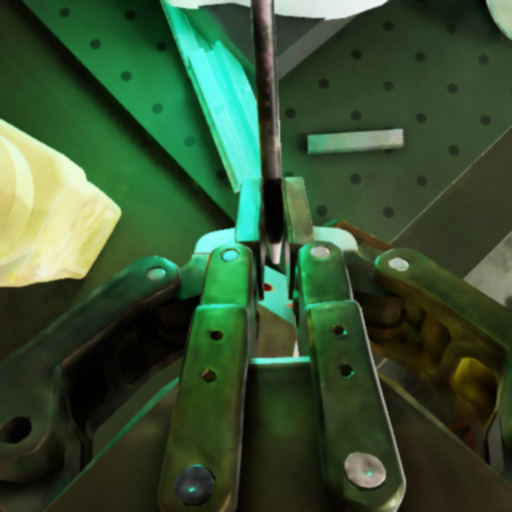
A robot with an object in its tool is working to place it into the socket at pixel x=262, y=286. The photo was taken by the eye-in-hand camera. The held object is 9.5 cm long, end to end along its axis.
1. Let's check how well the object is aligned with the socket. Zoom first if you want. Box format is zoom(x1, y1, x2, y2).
zoom(180, 210, 380, 410)
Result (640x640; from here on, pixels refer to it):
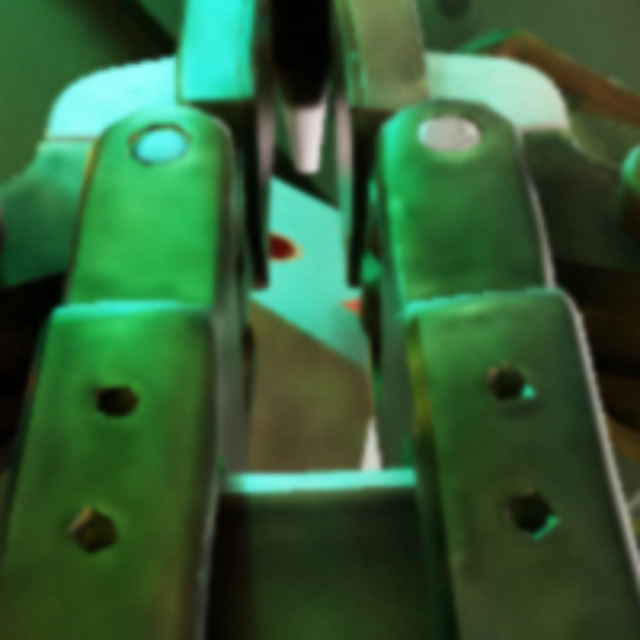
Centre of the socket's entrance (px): x=262, y=243
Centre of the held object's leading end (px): x=306, y=170
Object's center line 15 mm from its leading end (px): x=299, y=45
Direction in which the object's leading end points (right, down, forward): [0.06, 0.91, 0.40]
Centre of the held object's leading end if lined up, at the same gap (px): x=278, y=144
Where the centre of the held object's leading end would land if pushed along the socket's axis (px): x=289, y=273
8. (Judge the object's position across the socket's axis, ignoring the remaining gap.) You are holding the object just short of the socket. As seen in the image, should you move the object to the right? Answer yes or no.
No
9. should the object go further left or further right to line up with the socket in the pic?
further left
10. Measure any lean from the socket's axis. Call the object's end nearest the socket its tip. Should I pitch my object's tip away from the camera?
No.
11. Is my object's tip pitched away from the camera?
Yes.
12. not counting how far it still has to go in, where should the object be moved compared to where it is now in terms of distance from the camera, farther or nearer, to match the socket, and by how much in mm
farther, 7 mm
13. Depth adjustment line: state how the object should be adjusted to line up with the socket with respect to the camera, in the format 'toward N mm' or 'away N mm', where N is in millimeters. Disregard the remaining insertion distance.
away 7 mm
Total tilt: 13°
